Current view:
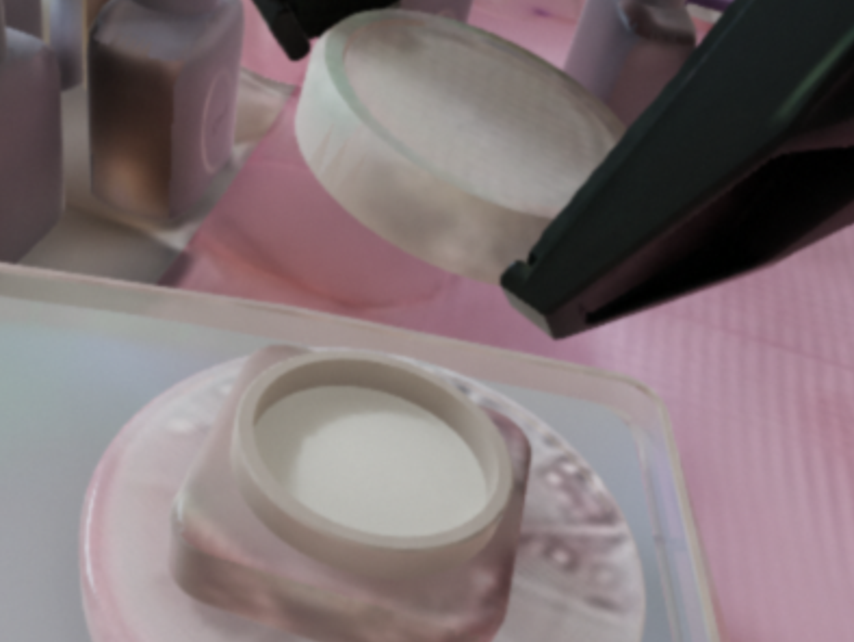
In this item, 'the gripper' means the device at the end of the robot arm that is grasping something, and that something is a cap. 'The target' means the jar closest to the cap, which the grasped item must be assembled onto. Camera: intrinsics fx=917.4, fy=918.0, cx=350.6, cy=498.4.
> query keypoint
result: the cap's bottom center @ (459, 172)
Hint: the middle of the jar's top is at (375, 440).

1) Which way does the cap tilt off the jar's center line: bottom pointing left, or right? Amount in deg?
8° left

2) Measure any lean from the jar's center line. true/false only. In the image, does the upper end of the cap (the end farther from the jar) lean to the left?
false

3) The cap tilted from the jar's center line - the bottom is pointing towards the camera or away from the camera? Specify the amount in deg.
2° away

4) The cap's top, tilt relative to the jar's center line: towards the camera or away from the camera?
towards

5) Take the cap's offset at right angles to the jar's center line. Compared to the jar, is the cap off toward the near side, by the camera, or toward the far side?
Toward the far side, 18 mm.

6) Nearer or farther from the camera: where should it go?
nearer

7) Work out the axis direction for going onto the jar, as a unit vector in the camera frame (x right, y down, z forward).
[-0.18, 0.66, 0.73]

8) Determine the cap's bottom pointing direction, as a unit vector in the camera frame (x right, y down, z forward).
[-0.30, 0.59, 0.75]

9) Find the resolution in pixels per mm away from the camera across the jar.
7.5

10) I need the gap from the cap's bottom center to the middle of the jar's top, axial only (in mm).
18

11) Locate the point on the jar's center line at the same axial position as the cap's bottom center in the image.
(421, 277)

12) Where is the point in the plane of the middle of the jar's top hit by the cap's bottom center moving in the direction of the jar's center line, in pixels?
(414, 328)

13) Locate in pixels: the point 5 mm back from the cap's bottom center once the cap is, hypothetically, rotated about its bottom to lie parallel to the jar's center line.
(475, 119)
